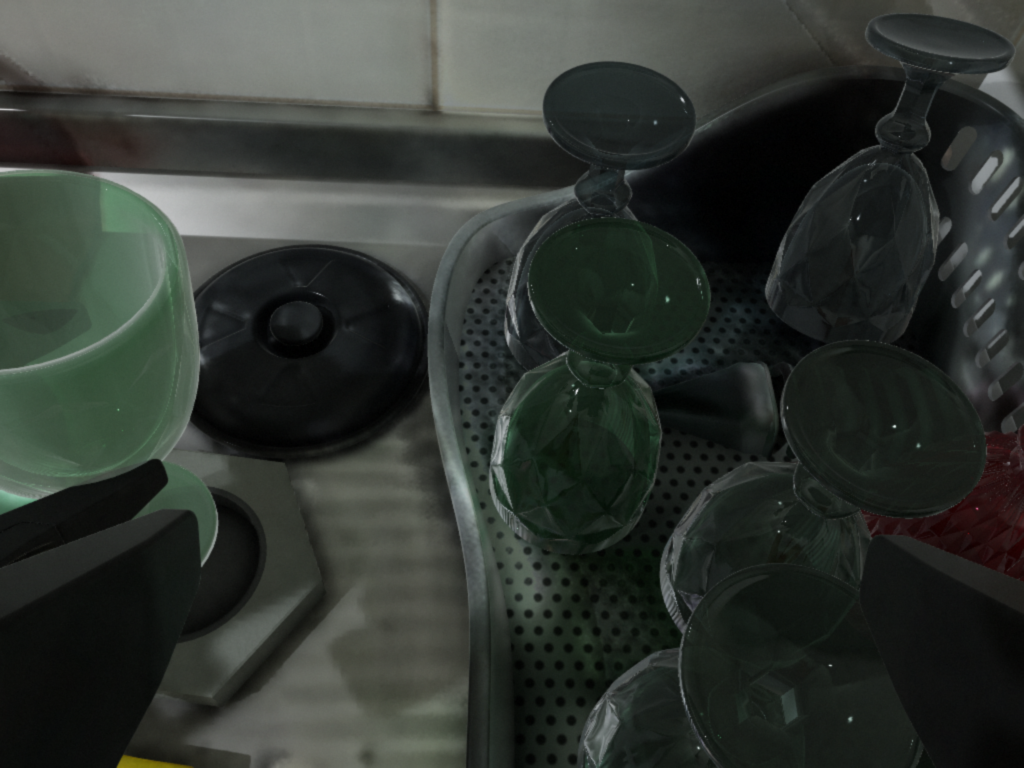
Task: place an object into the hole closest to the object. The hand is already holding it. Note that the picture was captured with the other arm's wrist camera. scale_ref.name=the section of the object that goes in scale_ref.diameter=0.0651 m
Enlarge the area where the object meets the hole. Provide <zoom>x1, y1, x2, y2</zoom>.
<zoom>0, 158, 610, 768</zoom>
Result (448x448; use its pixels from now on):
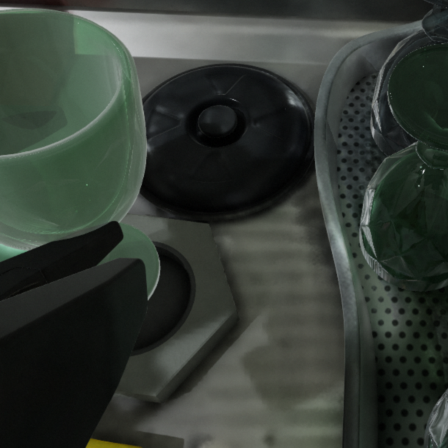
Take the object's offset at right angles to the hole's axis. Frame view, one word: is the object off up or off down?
down
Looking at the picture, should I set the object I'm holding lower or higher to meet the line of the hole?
higher
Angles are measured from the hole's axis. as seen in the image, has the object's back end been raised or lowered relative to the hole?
it's been raised.
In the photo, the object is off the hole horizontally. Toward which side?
The left side
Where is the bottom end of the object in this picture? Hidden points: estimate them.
(99, 274)
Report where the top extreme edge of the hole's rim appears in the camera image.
(145, 244)
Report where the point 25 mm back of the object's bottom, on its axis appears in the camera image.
(89, 252)
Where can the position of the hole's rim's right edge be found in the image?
(190, 296)
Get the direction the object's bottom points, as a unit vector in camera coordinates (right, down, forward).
[-0.15, 0.61, 0.78]
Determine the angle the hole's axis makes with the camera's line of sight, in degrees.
28
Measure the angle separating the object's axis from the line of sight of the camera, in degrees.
31
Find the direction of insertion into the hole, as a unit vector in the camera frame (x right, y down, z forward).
[-0.06, 0.55, 0.83]
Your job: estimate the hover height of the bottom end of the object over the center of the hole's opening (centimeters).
3.4
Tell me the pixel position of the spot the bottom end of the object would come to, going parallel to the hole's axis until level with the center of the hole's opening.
(117, 297)
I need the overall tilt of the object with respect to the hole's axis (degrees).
7
